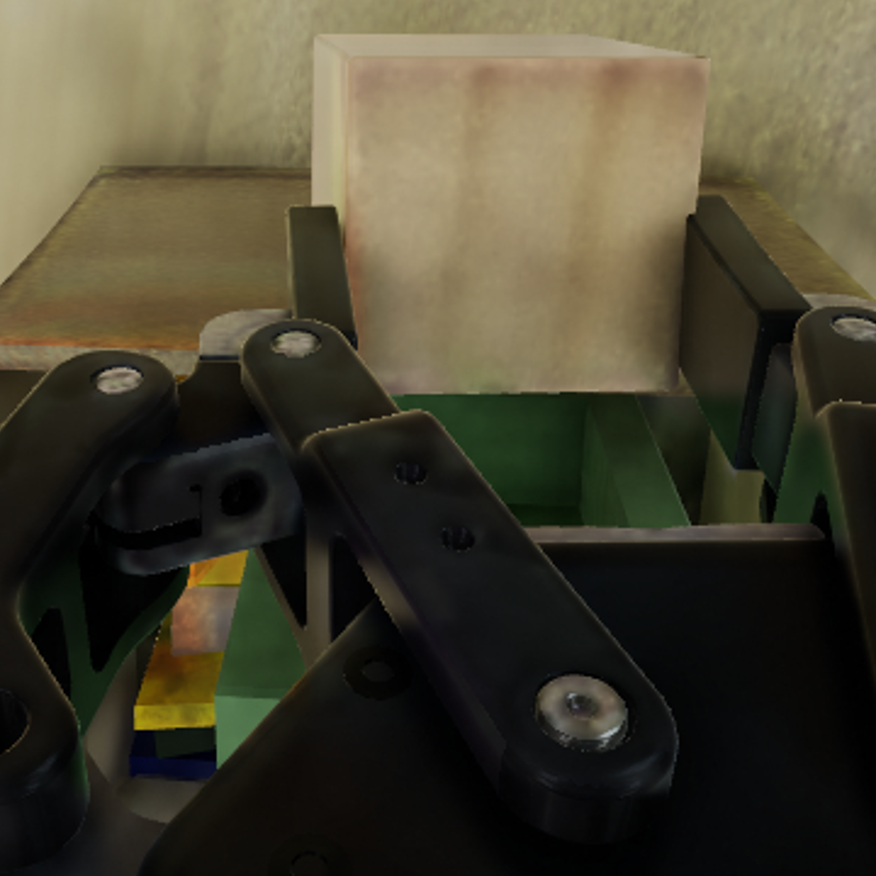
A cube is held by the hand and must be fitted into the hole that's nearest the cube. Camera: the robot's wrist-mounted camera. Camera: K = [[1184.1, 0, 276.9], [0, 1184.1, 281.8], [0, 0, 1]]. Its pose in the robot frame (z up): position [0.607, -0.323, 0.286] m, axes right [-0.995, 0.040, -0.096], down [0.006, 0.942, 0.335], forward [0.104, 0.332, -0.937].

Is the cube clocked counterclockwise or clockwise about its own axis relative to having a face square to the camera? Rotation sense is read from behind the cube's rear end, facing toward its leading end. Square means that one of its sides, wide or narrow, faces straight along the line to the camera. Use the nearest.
counterclockwise
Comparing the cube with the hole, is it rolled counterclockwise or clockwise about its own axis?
counterclockwise
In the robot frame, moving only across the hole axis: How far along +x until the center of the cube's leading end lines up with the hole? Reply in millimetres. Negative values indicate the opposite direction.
-1.0
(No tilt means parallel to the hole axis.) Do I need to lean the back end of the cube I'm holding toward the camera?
Yes.
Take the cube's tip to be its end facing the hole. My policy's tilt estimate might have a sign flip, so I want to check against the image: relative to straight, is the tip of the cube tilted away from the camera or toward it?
The tip is tilted toward the camera.
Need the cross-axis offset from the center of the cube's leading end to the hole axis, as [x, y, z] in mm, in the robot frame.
[-1.0, 0.0, -11.6]
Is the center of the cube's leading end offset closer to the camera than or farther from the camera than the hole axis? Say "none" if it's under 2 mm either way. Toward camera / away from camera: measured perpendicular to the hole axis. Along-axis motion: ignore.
closer
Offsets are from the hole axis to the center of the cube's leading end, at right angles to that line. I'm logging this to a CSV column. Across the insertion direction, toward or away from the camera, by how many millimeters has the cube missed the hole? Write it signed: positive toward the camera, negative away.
11.7
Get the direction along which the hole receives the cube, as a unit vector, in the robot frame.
[0.03, 1.00, 0.00]
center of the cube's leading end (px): (472, 338)
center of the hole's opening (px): (467, 458)
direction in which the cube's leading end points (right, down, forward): [0.00, 0.97, 0.26]
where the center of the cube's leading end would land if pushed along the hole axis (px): (465, 491)
